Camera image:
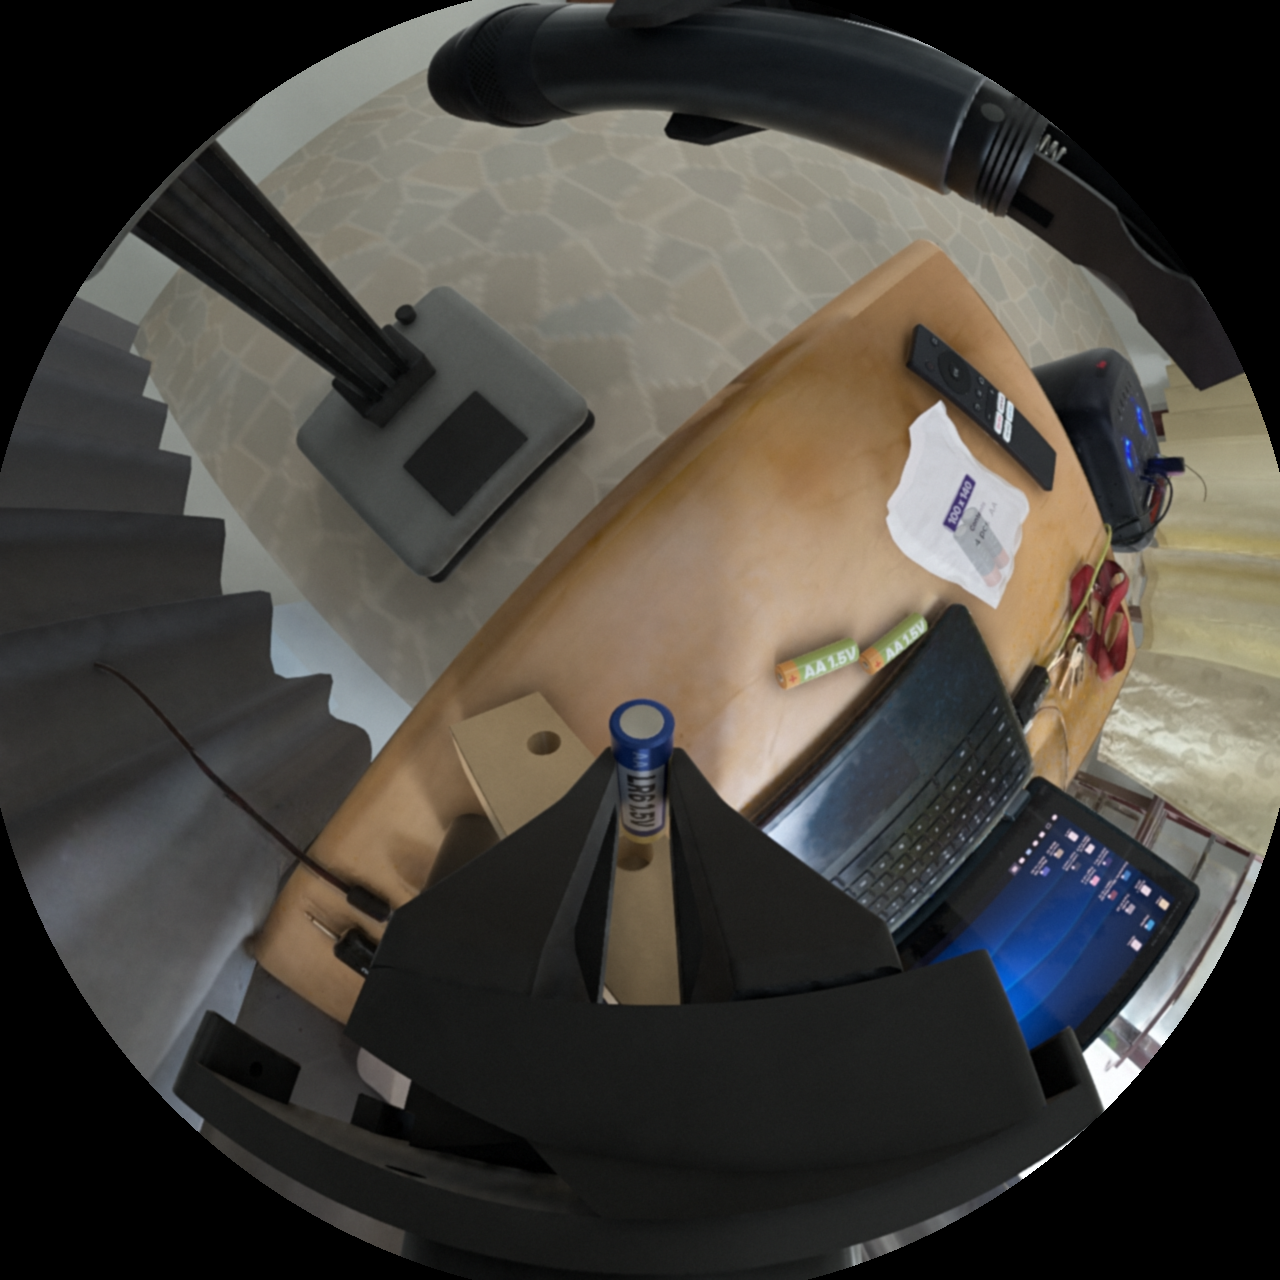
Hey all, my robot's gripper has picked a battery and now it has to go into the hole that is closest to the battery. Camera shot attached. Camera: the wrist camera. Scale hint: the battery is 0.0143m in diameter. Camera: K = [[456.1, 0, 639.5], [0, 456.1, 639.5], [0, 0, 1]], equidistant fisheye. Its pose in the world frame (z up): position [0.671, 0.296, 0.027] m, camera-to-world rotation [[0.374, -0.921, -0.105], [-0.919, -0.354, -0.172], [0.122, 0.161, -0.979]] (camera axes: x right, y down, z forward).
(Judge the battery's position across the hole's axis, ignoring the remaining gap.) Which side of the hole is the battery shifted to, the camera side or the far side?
The camera side, 2.1 mm.
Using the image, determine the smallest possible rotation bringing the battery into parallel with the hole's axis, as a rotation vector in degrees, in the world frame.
[-3, 8, -2]
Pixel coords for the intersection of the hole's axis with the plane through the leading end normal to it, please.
(630, 818)
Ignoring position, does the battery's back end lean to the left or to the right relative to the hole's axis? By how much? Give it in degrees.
1 degree left
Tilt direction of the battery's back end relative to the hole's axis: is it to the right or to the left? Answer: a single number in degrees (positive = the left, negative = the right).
1
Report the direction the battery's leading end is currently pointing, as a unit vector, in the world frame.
[-0.76, -0.40, -0.51]
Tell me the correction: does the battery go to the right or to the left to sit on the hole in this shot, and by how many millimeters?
To the left, 4.0 millimeters
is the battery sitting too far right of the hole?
yes
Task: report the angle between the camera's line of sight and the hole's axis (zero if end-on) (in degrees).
32
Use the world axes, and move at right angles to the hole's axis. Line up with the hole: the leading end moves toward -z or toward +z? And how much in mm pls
2.3 mm -z
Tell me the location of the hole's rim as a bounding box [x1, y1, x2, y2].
[609, 834, 654, 871]
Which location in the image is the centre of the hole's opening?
(631, 852)
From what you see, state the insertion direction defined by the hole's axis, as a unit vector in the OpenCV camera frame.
[0.01, 0.85, 0.53]
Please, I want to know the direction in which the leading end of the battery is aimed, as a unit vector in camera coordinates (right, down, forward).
[0.02, 0.76, 0.65]
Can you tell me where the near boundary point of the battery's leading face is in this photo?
(644, 845)
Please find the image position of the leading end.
(644, 824)
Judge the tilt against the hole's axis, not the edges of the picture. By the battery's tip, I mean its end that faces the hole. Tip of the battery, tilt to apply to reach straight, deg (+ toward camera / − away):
9°
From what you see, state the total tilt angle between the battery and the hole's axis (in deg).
9
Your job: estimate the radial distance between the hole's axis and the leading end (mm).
4.5
